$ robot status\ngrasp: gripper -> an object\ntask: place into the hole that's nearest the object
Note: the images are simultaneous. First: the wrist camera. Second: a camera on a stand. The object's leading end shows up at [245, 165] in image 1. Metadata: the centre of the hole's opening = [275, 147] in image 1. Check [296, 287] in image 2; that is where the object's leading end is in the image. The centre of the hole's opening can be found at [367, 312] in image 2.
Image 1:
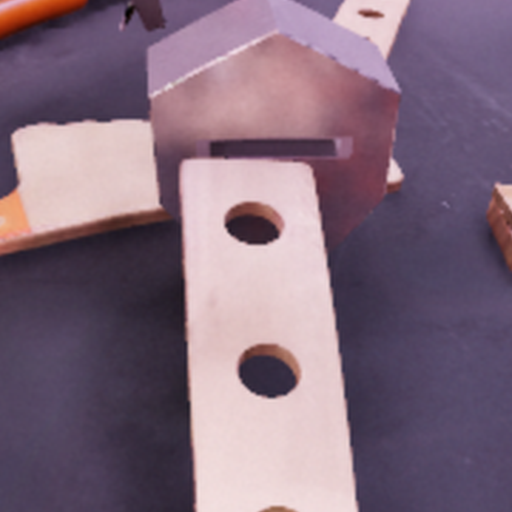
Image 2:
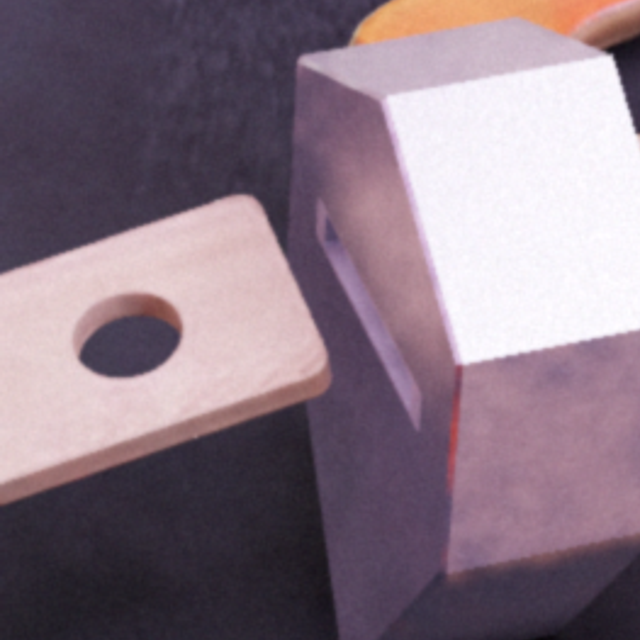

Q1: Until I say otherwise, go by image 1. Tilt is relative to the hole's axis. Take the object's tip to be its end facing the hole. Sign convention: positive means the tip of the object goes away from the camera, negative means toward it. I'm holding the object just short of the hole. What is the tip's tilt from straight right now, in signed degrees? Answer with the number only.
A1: -12
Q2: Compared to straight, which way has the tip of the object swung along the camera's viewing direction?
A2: Toward the camera
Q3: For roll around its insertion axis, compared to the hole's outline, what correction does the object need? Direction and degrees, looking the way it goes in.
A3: Counterclockwise 5°
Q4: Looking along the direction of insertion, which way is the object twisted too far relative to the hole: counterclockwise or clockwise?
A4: clockwise
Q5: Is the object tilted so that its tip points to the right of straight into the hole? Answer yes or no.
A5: yes
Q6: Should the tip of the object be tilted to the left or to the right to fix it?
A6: The tip should be tilted to the left.
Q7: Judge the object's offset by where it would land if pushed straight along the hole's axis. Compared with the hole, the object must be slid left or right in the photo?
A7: Right
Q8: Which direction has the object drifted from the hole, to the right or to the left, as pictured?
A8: It has drifted to the left.
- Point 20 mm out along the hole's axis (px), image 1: [285, 195]
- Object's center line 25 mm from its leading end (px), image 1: [253, 246]
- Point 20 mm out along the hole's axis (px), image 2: [199, 345]
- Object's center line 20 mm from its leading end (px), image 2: [130, 345]
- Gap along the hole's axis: 6.0 mm
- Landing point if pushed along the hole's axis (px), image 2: [346, 278]
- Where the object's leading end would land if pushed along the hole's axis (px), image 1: [243, 151]
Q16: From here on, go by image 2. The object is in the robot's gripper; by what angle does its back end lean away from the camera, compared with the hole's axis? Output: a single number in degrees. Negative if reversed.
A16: 9
